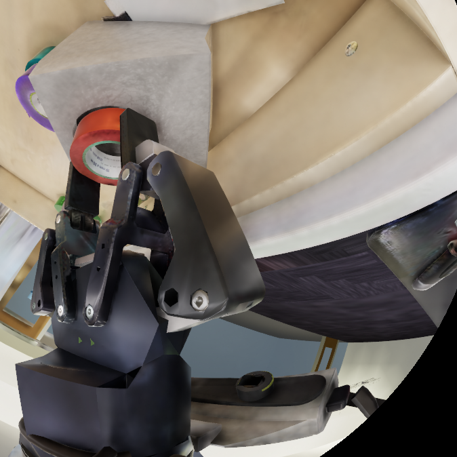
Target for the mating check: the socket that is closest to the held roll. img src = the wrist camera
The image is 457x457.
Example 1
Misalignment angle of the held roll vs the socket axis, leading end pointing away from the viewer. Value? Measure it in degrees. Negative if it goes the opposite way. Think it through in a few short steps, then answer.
If it were straight, the held roll would be seen about 46° from end-on
It's seen about 46° from end-on
Its rear end leans 46 - 46 = 0°
Final answer: 0
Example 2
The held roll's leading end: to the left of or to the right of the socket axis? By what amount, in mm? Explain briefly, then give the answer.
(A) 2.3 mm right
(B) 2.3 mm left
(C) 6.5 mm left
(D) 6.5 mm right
Leading end at (116, 139), socket at (112, 138)
Gap along the axis ≈ 0.9 mm
Pushed straight in, it lands at (116, 138)
Its miss has a component of 3.5 px to the right
Scale that way ≈ 1.55 px/mm
Offset = 3.5 / 1.55 = 2.3 mm
Final answer: A
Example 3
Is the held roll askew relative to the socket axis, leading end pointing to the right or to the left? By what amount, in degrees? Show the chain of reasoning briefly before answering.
Leading end at (116, 139)
10 mm back along its center line: (114, 150)
If it were straight, that would be at (114, 150)
The difference has a component of 0.1 px to the right
At about 1.62 px/mm, that's 0.1 / 1.62 = 0.1 mm
Its rear end leans asin(0.1 / 10) = 1° that way, so its leading end points to the left
Final answer: left, 1 degree
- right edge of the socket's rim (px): (153, 145)
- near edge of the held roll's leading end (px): (121, 107)
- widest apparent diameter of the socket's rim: 81 px
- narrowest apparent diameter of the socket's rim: 58 px
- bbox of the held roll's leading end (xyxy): [76, 107, 156, 165]
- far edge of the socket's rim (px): (108, 164)
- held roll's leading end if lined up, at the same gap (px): (112, 139)
